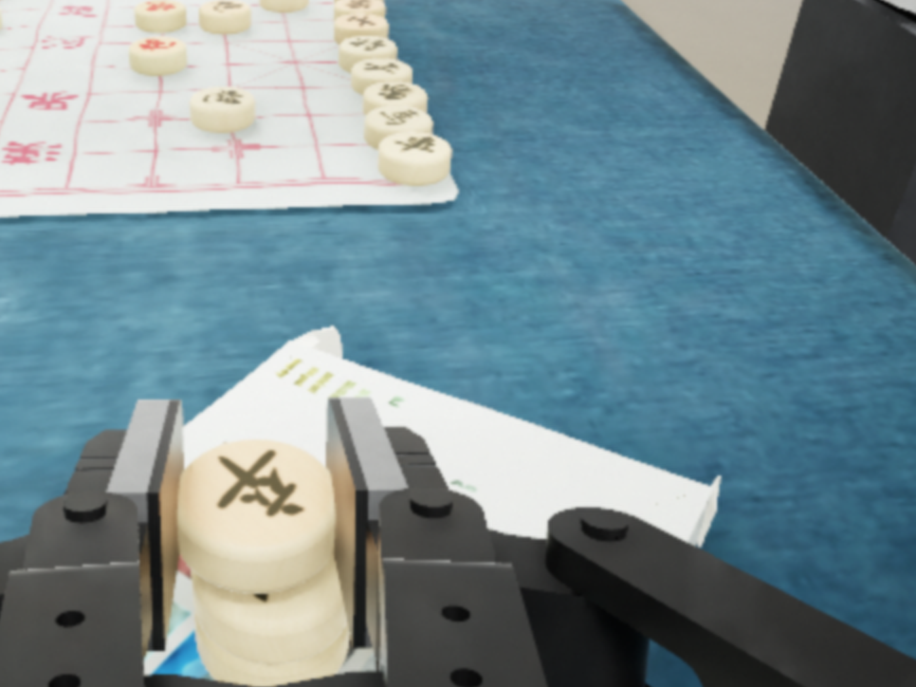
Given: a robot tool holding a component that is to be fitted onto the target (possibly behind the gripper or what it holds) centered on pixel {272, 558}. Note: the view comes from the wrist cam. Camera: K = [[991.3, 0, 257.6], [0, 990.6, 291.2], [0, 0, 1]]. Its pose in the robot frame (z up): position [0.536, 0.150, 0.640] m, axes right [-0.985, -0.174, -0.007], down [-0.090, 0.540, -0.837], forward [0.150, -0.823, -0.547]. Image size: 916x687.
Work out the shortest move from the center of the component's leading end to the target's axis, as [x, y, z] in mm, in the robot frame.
[-3.1, 2.4, 0.0]
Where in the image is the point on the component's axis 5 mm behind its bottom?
(256, 511)
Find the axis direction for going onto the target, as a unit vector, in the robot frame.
[0.00, 0.00, -1.00]
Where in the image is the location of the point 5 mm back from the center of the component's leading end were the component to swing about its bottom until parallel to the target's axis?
(255, 512)
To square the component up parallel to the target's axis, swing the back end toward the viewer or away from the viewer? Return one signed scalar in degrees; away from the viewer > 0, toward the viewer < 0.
-1
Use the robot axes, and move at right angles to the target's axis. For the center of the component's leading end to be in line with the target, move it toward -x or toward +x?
-x
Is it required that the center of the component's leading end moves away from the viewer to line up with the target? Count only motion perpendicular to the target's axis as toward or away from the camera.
no
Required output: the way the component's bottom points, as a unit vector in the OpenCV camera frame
[0.00, 0.85, 0.53]
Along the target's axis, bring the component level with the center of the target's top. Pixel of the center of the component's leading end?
(256, 544)
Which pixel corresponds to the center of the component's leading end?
(256, 535)
